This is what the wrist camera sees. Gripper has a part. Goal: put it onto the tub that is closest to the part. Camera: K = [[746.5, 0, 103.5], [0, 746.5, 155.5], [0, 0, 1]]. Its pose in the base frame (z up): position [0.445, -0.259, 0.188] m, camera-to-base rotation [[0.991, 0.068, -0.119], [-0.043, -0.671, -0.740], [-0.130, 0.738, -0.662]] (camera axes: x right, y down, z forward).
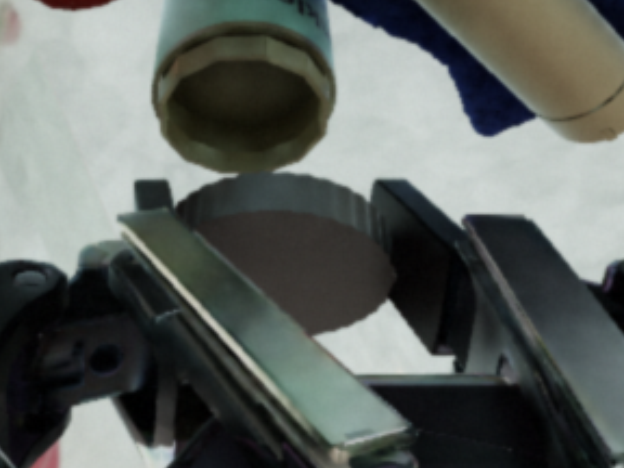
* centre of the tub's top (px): x=241, y=120
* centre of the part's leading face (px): x=272, y=243
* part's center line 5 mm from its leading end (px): x=273, y=262
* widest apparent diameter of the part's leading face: 228 px
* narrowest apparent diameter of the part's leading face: 131 px
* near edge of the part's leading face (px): x=274, y=170
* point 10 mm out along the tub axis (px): x=241, y=149
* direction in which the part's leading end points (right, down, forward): [0.14, -0.74, 0.66]

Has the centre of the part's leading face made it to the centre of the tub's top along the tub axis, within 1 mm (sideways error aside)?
no
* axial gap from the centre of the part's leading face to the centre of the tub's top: 34.9 mm
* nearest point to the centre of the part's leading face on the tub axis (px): x=240, y=233
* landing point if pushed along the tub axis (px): x=270, y=129

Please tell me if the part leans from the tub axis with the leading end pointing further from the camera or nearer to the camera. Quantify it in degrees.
0.1 deg nearer

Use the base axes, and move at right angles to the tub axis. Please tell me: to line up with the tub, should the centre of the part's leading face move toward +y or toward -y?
+y

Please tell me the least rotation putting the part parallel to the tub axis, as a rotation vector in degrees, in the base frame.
[0, 1, 0]

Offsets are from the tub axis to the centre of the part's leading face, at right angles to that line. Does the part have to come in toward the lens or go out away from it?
in

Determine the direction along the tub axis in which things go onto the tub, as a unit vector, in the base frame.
[0.00, 0.00, -1.00]

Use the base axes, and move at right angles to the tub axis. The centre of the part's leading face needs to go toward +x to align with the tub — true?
no
